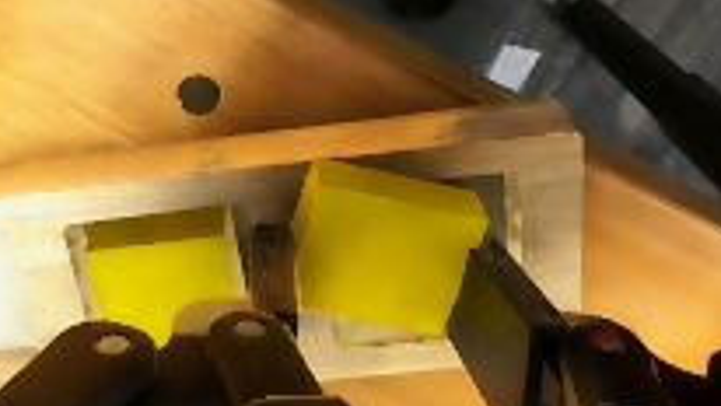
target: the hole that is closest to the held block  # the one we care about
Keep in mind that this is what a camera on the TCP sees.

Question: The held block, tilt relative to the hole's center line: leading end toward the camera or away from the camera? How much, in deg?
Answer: away, 1°
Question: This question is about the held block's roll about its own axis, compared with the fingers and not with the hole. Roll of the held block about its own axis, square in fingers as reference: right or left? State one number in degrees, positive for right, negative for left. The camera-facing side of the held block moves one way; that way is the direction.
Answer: 11
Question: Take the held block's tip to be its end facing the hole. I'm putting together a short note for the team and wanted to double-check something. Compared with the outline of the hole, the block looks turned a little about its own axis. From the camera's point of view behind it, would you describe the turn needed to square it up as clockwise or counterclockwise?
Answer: Counterclockwise
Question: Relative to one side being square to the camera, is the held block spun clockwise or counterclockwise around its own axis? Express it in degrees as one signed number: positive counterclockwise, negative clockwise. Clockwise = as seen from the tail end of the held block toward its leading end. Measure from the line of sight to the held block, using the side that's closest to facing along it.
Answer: -30
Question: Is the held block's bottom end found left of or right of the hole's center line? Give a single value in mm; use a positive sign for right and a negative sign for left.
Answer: -7.6
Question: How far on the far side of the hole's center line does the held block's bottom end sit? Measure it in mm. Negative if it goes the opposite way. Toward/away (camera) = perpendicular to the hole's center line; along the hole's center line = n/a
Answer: -12.4
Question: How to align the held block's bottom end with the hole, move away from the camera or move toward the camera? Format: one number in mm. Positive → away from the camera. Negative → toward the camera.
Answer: 12.4
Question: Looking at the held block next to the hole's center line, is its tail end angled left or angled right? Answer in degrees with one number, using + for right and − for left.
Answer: 2
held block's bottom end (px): (373, 231)
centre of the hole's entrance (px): (422, 264)
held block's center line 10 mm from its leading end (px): (381, 261)
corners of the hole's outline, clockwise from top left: (313, 192), (520, 169), (524, 331), (333, 350)
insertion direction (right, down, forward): [0.03, -0.37, 0.93]
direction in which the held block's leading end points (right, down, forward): [0.00, -0.34, 0.94]
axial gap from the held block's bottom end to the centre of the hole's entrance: 3.6 mm
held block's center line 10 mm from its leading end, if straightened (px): (380, 262)
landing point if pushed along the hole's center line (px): (371, 221)
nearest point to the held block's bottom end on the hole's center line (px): (425, 275)
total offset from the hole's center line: 14.6 mm
